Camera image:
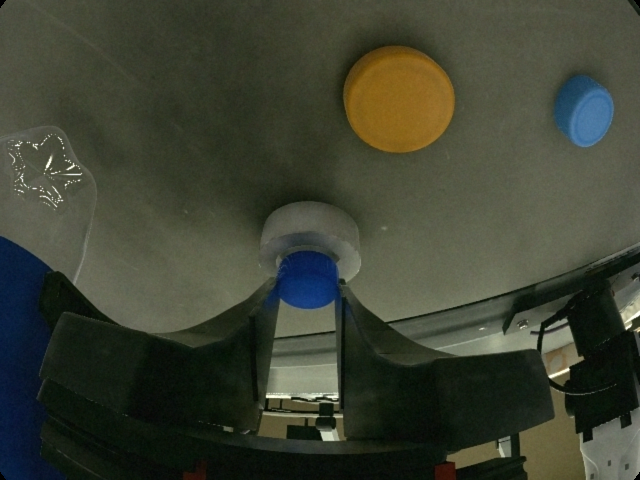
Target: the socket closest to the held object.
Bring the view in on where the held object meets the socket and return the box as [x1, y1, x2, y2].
[250, 200, 360, 310]
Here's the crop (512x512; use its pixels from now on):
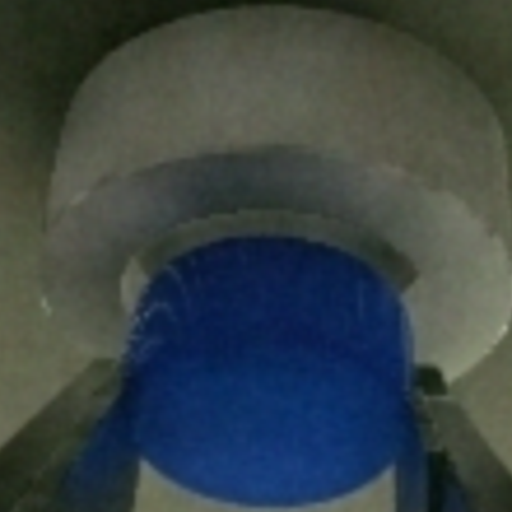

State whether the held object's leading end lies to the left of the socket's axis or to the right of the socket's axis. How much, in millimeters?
0.2 mm left

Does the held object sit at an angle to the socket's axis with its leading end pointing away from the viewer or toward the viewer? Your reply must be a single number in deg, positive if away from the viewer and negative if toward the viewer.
10
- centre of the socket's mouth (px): (274, 305)
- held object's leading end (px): (271, 338)
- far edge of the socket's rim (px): (269, 383)
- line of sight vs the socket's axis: 56 deg
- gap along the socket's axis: 4.6 mm
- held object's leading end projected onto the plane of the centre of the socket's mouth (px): (273, 303)
